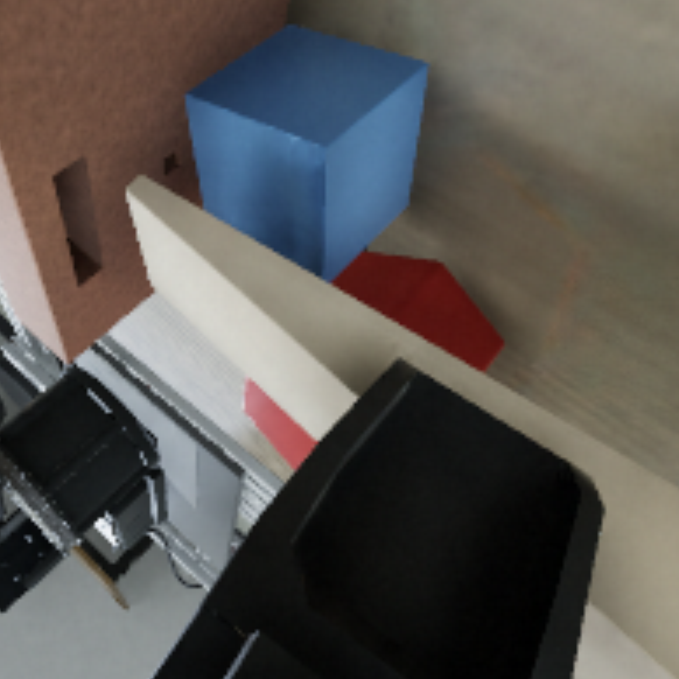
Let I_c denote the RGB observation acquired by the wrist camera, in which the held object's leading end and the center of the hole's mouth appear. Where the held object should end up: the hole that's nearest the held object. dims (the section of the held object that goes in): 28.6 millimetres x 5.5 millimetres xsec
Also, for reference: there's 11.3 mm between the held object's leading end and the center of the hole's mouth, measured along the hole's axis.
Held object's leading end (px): [145, 235]
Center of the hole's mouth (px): [81, 228]
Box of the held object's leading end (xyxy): [122, 172, 163, 284]
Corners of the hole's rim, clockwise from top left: [52, 176], [85, 154], [103, 267], [78, 287]
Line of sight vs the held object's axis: 63°
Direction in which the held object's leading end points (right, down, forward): [-0.76, -0.60, 0.27]
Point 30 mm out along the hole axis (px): [210, 334]
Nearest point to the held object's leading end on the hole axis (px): [127, 266]
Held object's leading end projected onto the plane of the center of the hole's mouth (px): [98, 197]
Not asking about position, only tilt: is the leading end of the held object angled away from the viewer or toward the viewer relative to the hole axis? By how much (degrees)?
Toward, 1°
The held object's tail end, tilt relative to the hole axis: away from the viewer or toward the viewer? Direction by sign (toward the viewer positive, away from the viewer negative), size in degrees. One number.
-1
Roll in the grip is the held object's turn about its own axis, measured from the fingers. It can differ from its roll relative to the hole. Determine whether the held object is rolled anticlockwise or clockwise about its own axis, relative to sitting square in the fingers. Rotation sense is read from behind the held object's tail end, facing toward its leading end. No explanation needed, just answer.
Anticlockwise
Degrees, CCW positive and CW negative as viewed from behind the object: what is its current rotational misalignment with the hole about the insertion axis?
8°
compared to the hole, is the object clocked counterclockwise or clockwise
counterclockwise
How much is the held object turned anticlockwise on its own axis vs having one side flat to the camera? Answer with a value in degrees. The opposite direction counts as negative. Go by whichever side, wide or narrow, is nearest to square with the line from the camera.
-20
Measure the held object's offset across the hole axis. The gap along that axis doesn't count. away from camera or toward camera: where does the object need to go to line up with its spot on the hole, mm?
away from camera, 1.9 mm
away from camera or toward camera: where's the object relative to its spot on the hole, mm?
toward camera, 1.9 mm
